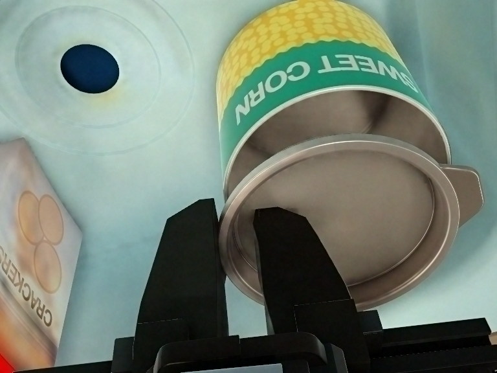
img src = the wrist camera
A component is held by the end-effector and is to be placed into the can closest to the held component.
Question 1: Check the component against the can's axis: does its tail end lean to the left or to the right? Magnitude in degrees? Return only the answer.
0°
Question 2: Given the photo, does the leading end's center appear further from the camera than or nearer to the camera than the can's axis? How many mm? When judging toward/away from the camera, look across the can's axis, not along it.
Further, 7.6 mm
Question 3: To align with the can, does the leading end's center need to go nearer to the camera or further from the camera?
Nearer
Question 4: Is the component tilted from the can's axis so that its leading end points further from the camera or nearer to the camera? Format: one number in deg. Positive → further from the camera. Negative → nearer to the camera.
+1
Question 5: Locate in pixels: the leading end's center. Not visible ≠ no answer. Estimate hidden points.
[332, 217]
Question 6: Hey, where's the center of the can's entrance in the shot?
[337, 186]
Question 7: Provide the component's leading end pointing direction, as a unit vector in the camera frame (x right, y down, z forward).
[-0.07, -0.63, 0.78]
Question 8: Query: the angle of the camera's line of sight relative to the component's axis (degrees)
44°
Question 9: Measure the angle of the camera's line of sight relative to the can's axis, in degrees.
41°
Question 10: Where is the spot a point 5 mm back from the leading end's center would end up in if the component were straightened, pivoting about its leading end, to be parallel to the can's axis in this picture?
[335, 230]
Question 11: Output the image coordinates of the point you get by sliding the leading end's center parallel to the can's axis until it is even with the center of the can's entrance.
[330, 210]
